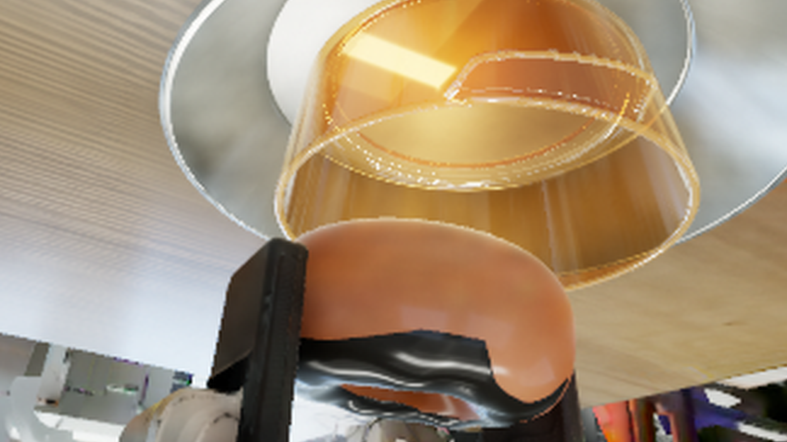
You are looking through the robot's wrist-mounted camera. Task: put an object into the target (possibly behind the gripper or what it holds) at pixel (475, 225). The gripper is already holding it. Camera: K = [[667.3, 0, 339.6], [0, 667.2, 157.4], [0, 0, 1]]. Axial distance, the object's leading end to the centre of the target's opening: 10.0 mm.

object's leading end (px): [414, 257]
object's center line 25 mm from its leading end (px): [404, 388]
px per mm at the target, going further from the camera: 2.2
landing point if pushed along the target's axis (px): [414, 213]
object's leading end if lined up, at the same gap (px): [477, 269]
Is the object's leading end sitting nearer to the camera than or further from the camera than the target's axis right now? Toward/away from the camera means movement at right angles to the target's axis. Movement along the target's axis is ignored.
nearer
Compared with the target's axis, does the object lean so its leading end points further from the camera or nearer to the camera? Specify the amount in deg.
nearer, 6 deg
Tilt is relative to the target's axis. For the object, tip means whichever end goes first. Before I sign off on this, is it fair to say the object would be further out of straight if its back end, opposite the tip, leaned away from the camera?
Yes
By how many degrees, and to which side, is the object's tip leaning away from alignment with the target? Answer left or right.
4 degrees, right
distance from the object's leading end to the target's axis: 13.6 mm
